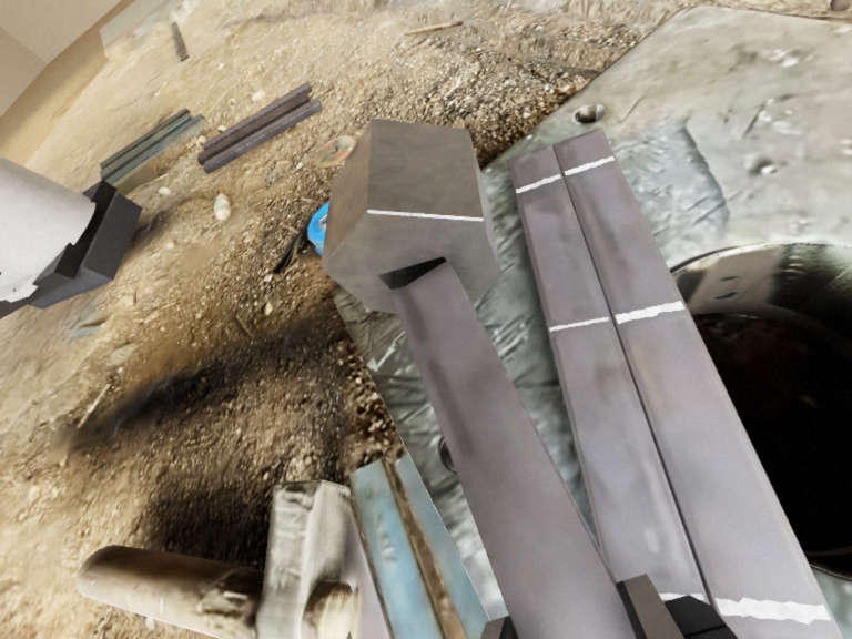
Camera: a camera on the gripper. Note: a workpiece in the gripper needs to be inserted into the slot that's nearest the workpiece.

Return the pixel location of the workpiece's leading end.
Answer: (423, 282)

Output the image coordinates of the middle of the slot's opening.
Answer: (415, 274)

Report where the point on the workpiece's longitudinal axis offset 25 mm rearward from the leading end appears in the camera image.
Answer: (447, 337)

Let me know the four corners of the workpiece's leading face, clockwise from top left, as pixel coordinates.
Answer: (390, 294), (446, 259), (455, 271), (402, 303)

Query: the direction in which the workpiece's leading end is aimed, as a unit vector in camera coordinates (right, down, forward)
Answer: [-0.34, -0.81, 0.49]

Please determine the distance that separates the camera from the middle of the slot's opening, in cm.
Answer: 12.2 cm

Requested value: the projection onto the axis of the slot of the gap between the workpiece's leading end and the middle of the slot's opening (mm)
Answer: 4.2

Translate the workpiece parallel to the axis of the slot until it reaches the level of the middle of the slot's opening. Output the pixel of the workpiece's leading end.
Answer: (422, 273)

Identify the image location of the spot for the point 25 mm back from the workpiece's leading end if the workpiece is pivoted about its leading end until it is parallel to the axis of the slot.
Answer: (426, 344)

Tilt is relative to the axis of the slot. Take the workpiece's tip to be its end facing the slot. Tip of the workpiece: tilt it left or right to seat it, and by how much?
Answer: Right by 17.0°

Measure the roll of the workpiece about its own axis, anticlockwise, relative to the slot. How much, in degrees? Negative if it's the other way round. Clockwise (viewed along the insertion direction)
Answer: 3.6

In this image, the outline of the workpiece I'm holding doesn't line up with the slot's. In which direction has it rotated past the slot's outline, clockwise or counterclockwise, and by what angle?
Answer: Counterclockwise, 3.6°.

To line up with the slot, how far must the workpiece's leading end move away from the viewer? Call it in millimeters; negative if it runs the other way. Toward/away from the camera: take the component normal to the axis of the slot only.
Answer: 0.4

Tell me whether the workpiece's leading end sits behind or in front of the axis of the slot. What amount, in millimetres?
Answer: 0.4 mm in front

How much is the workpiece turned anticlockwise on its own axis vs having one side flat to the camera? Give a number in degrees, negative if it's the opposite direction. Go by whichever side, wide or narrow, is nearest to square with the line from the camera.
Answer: 12.3

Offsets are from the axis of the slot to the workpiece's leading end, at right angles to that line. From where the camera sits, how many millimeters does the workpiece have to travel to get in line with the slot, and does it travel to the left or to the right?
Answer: 2.8 mm, to the left

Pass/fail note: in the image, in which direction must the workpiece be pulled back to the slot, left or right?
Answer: Left

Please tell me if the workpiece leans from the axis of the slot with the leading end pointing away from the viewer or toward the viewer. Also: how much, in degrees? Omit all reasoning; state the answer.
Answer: 4.7 degrees away

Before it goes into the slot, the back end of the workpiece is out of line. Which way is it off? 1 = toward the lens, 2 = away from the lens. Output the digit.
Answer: 1
